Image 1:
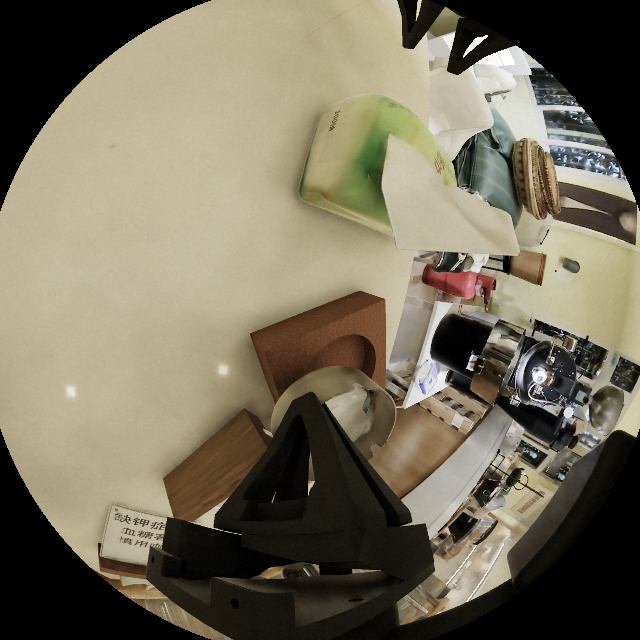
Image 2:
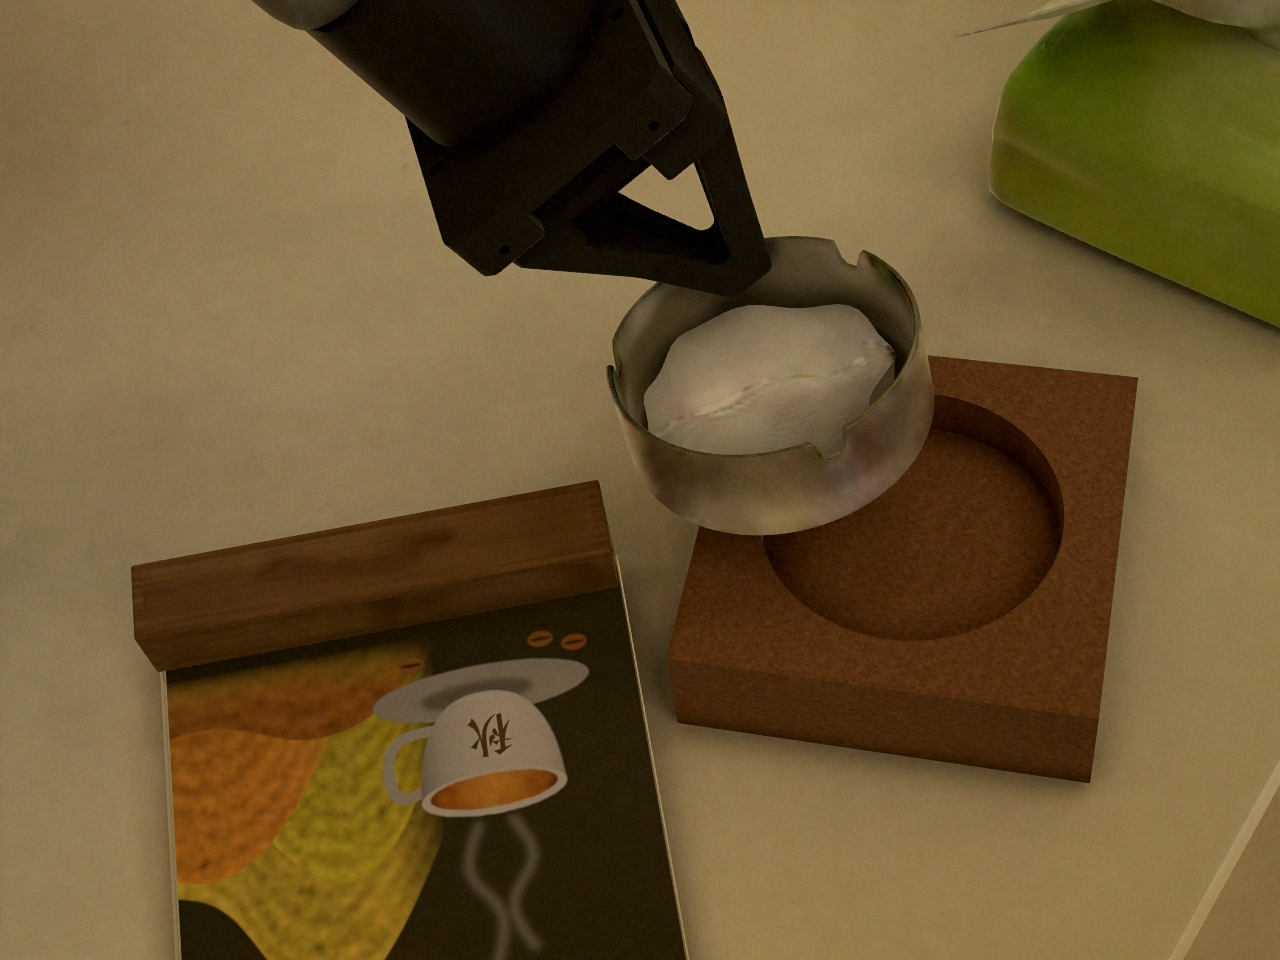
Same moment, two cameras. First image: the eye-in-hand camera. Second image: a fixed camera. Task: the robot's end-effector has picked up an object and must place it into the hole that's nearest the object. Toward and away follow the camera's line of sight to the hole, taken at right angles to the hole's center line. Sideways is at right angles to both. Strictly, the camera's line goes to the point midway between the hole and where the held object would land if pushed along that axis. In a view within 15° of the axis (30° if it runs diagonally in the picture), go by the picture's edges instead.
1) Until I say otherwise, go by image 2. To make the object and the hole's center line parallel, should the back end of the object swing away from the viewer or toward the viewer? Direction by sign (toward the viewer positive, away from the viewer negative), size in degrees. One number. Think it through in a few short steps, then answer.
If it were straight, the object would be seen about 38° from end-on
It's seen about 45° from end-on
Its back end leans 45 - 38 = 7° away from the viewer, so its leading end points toward the viewer
So: 7

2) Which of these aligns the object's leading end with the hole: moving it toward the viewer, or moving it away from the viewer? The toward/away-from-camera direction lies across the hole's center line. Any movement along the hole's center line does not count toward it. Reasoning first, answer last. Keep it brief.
Image 2: leading end at [782, 422], hole at [910, 511]
Image 1: leading end at [325, 414], hole at [341, 378]
Let g be the gap along the axis, d the offset away from image 2's camera, and s the offset to the right in image 2
s ≈ -33.2 mm
In image 2 it looks 23.7 mm out along the axis: 0.58 g + 0.82 d + 0.04 s = 23.7
In image 1 it looks 8.0 mm out along the axis: 0.77 g - 0.6 d + 0.21 s = 8.0
Solving: g = 27.9 mm, d = 10.8 mm
So: Toward

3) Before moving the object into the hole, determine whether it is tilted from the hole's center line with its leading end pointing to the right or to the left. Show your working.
Leading end at [782, 422]
30 mm back along its center line: [761, 341]
If it were straight, that would be at [775, 350]
The difference has a component of 14.8 px to the left
At about 3.92 px/mm, that's 14.8 / 3.92 = 3.8 mm
Its back end leans asin(3.8 / 30) = 7° that way, so its leading end points to the right
So: Right

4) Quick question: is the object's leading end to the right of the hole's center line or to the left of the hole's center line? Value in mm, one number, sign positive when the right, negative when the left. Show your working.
Leading end at [782, 422], hole at [910, 511]
Gap along the axis ≈ 28.0 mm
Pushed straight in, it lands at [787, 484]
Its miss has a component of 121.5 px to the left
Scale that way ≈ 3.66 px/mm
Offset = 121.5 / 3.66 = 33.2 mm
So: -33.2
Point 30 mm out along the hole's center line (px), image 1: [364, 396]
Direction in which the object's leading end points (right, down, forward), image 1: [-0.39, -0.27, 0.88]
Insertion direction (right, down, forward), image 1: [-0.53, -0.31, 0.79]
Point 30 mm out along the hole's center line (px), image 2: [909, 445]
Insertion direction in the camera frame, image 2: [0.11, 0.59, 0.80]
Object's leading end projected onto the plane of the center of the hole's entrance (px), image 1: [306, 393]

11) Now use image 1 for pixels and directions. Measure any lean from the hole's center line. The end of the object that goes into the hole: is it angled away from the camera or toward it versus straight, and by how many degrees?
Away from the camera, 8°

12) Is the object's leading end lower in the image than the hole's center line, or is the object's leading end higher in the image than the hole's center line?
Lower

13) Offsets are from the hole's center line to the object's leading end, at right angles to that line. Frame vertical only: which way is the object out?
Toward the bottom
